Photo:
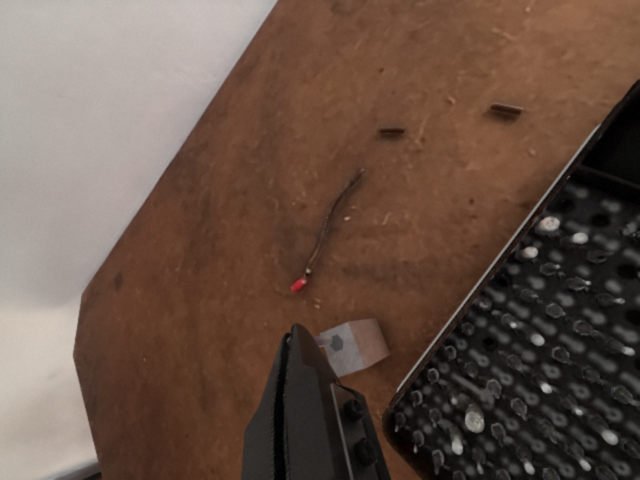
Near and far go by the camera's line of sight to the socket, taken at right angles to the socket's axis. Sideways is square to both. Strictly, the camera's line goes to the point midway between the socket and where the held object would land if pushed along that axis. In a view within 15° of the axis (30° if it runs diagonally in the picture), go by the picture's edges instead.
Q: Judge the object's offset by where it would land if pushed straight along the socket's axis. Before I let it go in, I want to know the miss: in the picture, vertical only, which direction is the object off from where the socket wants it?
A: Up
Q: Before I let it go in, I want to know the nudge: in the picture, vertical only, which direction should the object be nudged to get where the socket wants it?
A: Down
